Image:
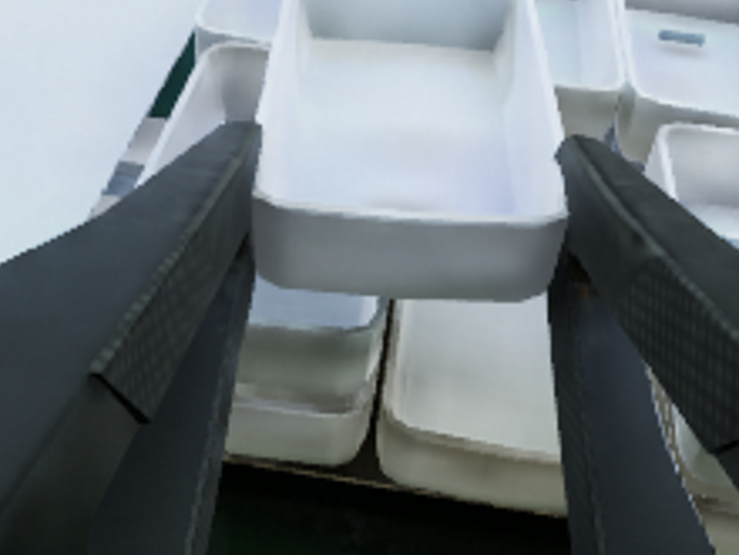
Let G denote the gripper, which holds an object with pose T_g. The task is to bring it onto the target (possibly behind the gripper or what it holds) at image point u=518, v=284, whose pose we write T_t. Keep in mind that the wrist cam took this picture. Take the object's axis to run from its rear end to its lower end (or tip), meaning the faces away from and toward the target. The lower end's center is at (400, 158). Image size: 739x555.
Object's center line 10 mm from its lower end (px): (406, 106)
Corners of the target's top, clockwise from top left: (415, 144), (623, 176), (663, 482), (372, 434)
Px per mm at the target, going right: 6.3
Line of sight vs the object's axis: 48 degrees
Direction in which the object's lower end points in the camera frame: [-0.08, 0.82, 0.57]
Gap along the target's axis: 22.5 mm
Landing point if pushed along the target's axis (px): (386, 259)
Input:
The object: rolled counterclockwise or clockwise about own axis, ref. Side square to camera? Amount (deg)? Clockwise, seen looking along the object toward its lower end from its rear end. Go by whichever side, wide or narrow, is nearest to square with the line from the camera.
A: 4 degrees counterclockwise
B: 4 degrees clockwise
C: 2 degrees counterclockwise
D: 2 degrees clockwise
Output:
A
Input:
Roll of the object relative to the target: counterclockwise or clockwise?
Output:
Counterclockwise
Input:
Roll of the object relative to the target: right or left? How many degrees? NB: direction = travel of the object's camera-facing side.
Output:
6 degrees right
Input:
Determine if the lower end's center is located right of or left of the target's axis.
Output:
Left
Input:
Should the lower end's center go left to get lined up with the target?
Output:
No
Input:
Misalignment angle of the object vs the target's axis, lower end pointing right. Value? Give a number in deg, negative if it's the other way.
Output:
+1
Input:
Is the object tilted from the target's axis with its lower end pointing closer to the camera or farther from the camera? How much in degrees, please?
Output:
1 degree closer
